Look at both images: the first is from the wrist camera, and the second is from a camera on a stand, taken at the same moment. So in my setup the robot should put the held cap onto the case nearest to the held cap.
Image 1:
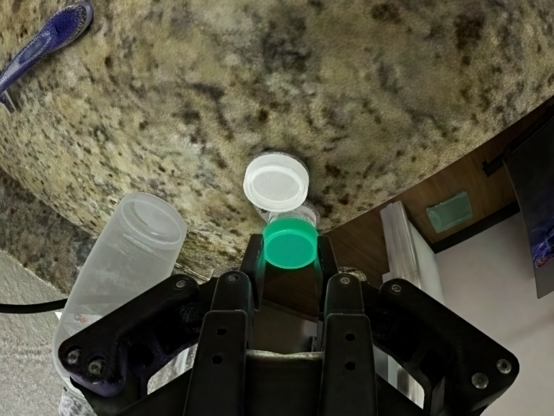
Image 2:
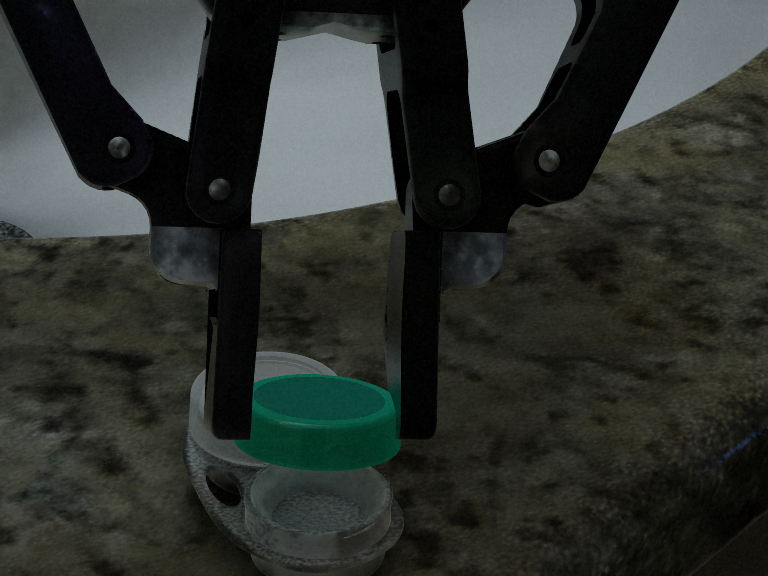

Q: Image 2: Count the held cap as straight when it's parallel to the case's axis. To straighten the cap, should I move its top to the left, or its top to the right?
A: Top to the left

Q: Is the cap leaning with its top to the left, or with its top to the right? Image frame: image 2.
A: Top to the right

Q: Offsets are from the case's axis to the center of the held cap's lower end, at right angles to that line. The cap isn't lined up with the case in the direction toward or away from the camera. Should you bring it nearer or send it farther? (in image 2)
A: Nearer

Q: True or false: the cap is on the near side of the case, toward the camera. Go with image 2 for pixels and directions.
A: False

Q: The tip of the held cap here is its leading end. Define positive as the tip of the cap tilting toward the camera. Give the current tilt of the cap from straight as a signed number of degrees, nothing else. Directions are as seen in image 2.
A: 12

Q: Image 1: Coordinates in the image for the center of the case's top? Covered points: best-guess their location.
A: [291, 227]

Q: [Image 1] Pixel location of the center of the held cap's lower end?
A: [290, 239]

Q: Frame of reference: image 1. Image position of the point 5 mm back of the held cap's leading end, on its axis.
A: [289, 246]

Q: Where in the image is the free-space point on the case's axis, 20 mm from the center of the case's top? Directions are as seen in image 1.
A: [288, 257]

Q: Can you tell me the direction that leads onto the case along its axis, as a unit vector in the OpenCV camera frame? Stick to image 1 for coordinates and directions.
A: [0.11, -0.75, 0.66]

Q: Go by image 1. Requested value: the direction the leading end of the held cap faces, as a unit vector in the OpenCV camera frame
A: [0.06, -0.59, 0.80]

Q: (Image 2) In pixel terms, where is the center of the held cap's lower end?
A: [316, 442]

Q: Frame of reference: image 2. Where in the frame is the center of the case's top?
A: [317, 492]

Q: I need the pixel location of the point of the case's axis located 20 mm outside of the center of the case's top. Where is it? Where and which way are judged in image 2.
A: [318, 400]

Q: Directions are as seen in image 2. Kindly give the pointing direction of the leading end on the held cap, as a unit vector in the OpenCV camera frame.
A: [-0.06, 0.96, 0.29]

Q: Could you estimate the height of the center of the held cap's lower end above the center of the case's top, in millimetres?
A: 10

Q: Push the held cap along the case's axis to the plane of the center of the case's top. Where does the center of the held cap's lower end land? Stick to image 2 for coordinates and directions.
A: [316, 487]

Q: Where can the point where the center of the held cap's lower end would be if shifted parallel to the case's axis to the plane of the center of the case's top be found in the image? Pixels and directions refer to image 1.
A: [291, 225]

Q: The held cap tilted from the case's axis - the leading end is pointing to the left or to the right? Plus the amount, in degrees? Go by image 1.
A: 3° left

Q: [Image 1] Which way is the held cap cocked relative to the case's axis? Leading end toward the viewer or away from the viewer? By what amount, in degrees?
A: 12° away
